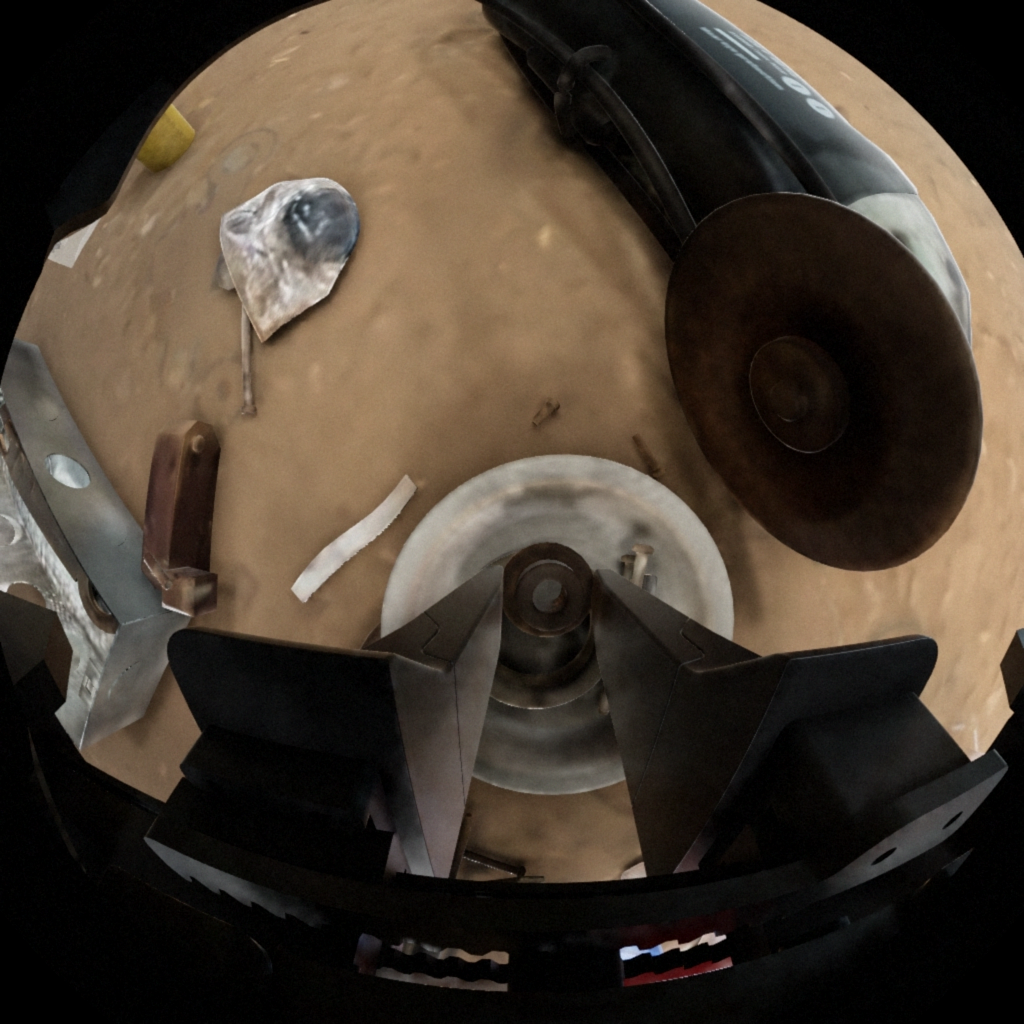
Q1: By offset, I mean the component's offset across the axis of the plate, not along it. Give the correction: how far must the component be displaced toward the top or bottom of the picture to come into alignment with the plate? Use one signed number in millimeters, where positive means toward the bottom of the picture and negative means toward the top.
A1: +16.4 mm
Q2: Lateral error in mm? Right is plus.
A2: -5.3 mm
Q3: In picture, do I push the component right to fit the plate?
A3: Yes
